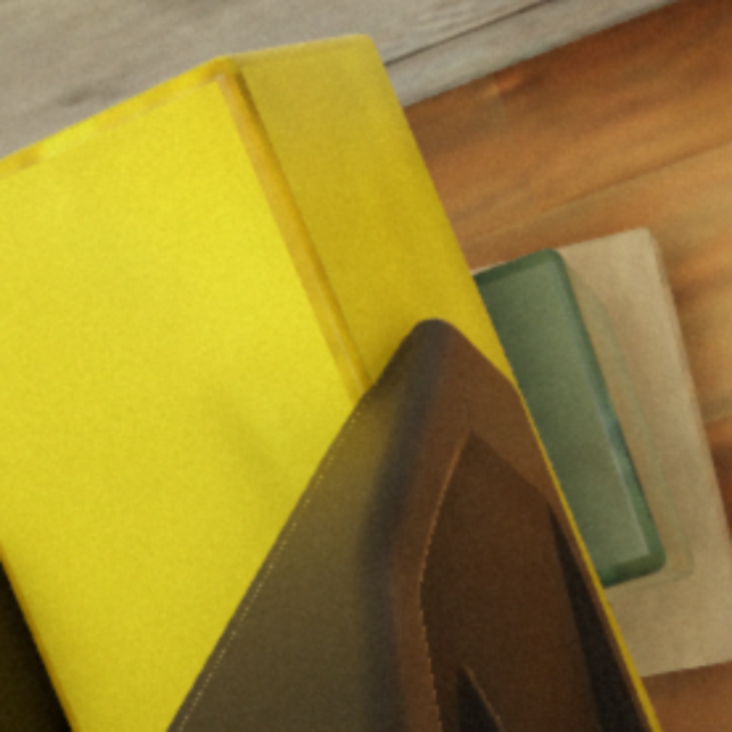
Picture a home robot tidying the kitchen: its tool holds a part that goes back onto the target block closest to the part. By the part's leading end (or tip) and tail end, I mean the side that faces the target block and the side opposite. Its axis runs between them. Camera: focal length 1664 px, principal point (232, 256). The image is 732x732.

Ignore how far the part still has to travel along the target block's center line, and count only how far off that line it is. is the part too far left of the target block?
yes
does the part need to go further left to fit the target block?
no
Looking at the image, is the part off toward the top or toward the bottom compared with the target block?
It's off toward the bottom of the image.
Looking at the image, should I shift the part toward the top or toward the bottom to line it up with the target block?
Shift it toward the top of the image.
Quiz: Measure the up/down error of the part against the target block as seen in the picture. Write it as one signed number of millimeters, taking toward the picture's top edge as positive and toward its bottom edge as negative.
-1 mm
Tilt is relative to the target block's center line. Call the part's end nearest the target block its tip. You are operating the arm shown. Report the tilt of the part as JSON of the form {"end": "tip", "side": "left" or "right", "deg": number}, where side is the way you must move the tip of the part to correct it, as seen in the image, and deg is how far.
{"end": "tip", "side": "left", "deg": 3}
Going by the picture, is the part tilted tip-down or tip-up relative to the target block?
tip-up
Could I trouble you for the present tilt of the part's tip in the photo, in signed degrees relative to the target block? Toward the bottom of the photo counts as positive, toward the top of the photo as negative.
-20°
